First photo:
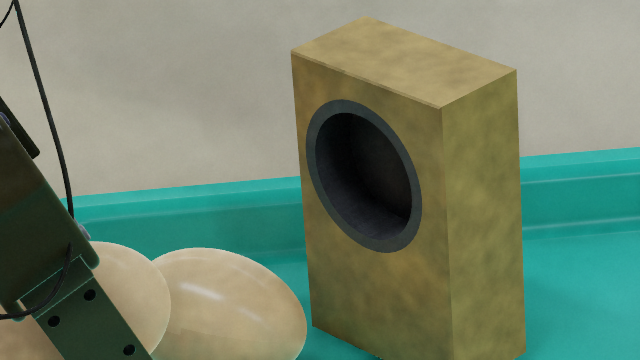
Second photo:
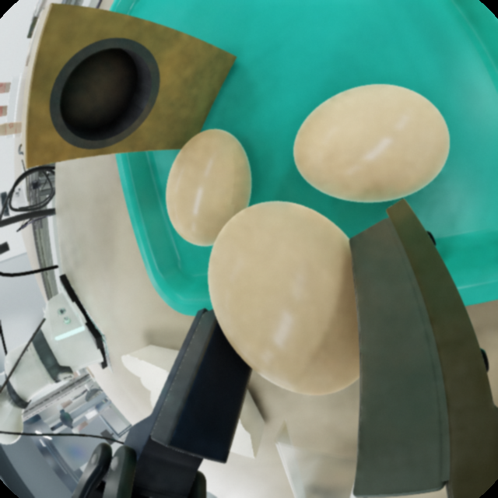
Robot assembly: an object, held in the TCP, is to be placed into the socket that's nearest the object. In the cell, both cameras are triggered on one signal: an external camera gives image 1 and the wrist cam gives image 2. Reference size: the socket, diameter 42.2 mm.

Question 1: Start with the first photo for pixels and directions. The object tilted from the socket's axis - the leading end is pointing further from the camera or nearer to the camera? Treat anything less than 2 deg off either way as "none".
Nearer
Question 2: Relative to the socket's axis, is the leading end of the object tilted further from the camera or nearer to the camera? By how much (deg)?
Nearer, 19 deg
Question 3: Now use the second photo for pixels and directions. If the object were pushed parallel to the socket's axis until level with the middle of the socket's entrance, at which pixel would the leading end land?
(119, 108)
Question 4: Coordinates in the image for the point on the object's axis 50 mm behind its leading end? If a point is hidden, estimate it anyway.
(330, 356)
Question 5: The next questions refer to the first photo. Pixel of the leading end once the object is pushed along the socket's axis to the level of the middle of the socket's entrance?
(351, 191)
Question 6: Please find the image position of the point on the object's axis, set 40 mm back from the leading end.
(38, 329)
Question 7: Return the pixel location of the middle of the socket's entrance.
(362, 176)
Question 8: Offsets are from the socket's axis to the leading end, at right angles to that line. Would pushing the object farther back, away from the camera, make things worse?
Yes
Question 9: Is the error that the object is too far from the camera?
Yes
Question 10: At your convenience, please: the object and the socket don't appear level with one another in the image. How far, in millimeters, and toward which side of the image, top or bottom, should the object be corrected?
Toward the top, 2.6 mm
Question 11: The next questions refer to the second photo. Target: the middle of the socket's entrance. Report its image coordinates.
(108, 96)
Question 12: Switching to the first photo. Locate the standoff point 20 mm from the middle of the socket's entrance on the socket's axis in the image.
(316, 200)
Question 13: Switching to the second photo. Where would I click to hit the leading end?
(240, 211)
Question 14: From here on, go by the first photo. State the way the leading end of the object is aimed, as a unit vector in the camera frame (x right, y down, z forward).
[0.91, -0.29, 0.30]
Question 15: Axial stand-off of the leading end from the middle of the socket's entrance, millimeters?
76.6 mm
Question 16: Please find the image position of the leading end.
(166, 287)
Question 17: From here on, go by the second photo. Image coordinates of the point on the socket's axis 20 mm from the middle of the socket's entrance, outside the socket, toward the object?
(126, 110)
